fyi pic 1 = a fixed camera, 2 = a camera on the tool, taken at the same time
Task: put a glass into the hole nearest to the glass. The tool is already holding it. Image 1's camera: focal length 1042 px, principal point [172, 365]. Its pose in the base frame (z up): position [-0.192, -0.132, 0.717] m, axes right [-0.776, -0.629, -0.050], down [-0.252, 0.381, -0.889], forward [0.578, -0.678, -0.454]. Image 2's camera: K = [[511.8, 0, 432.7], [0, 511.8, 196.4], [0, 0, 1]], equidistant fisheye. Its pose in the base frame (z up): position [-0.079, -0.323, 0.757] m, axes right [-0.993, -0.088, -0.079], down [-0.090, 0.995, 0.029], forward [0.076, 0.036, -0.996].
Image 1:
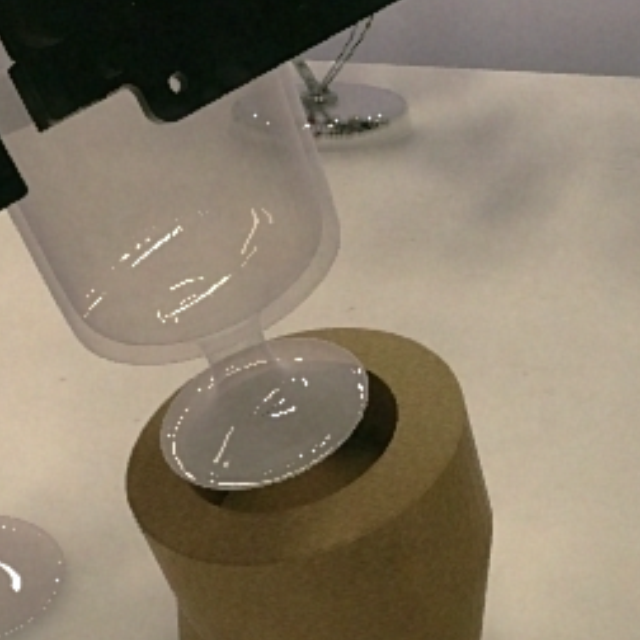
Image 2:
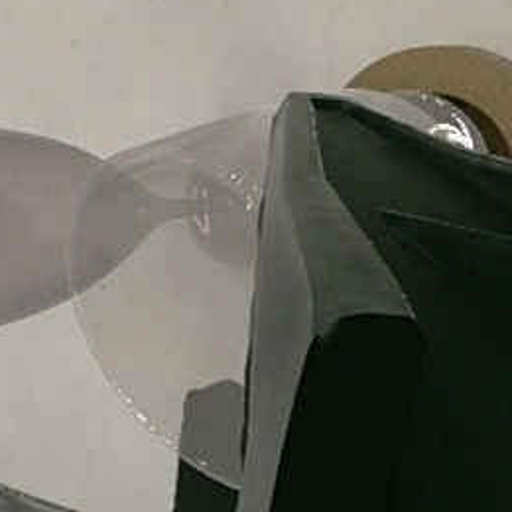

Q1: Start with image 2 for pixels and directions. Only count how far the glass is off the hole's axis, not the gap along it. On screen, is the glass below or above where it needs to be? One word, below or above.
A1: above
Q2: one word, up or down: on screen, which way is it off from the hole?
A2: up
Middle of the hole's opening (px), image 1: [286, 431]
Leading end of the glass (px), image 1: [264, 415]
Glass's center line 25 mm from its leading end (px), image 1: [232, 340]
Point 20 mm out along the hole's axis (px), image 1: [263, 371]
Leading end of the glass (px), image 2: [412, 170]
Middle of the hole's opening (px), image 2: [433, 174]
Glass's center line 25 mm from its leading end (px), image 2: [386, 191]
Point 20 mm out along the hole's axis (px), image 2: [417, 190]
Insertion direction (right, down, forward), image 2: [0.25, -0.29, 0.92]
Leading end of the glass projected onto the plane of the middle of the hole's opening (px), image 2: [414, 168]
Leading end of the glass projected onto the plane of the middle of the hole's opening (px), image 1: [267, 423]
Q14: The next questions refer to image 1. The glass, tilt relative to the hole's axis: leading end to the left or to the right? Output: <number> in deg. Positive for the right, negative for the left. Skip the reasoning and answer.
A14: +1
